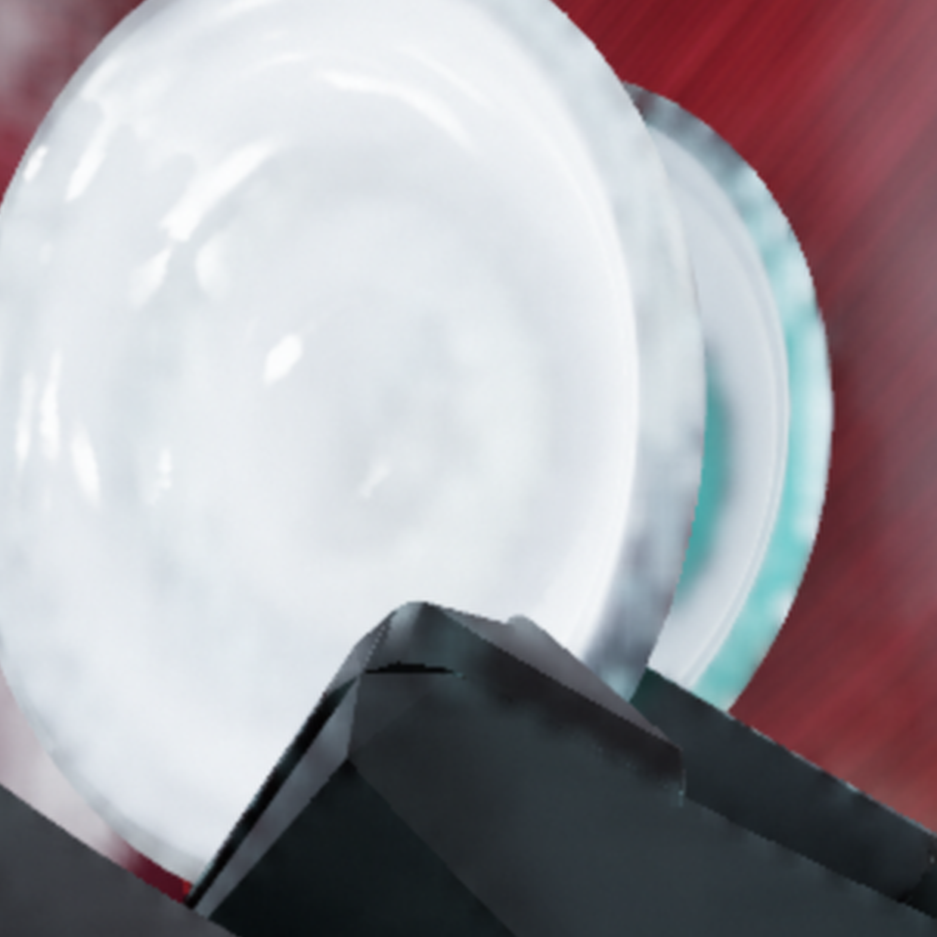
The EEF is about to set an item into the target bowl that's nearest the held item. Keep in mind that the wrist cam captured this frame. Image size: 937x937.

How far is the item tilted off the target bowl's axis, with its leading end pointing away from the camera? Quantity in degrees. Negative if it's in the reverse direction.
10
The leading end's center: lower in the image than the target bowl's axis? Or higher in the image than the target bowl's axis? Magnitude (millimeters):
1.4 mm lower
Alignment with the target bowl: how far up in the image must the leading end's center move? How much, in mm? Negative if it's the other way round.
1.4
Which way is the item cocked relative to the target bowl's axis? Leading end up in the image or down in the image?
Up
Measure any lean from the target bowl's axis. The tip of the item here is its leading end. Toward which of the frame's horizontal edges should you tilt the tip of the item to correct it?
Toward the bottom edge
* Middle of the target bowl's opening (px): [419, 432]
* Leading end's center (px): [348, 417]
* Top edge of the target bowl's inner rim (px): [522, 94]
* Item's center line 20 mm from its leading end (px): [285, 412]
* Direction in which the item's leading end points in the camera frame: [0.58, 0.05, 0.82]
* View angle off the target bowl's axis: 43 degrees
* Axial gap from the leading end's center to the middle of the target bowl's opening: 21.2 mm
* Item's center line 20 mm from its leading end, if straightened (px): [277, 395]
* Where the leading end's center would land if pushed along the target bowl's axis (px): [413, 437]
